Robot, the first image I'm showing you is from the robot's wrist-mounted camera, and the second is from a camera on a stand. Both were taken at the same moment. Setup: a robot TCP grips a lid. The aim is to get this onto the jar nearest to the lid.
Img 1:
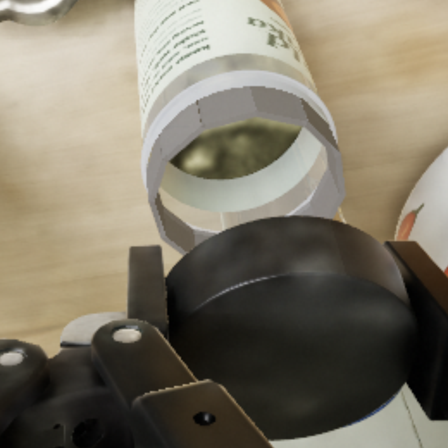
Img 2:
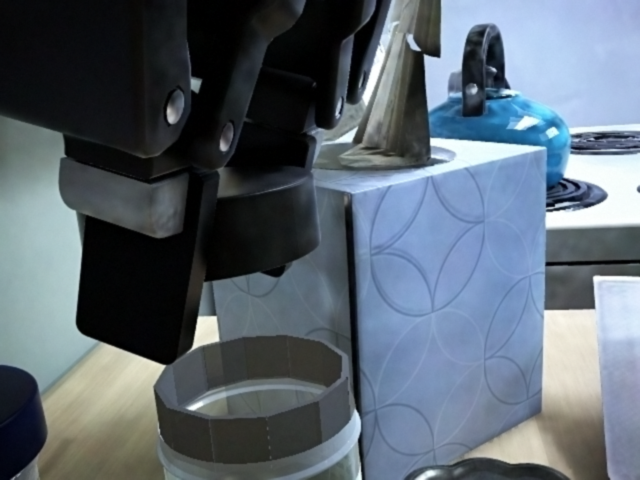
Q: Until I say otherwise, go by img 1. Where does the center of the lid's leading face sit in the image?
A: (275, 310)
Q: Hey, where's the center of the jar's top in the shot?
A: (247, 198)
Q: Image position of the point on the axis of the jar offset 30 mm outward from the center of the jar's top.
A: (268, 287)
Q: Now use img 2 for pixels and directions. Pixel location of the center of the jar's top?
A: (253, 370)
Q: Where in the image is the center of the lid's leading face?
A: (205, 251)
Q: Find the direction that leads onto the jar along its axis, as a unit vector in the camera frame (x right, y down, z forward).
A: [0.07, 0.96, 0.25]
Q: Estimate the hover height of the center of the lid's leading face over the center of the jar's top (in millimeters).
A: 29
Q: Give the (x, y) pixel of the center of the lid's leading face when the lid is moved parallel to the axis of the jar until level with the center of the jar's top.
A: (220, 373)
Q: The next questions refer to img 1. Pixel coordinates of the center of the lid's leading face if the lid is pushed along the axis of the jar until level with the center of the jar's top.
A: (254, 222)
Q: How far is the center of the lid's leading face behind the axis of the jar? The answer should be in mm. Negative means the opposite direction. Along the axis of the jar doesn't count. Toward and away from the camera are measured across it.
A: 8
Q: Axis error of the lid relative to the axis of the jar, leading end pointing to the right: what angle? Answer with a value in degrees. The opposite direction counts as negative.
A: 1
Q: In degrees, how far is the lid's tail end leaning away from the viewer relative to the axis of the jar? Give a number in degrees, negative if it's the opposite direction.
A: 1
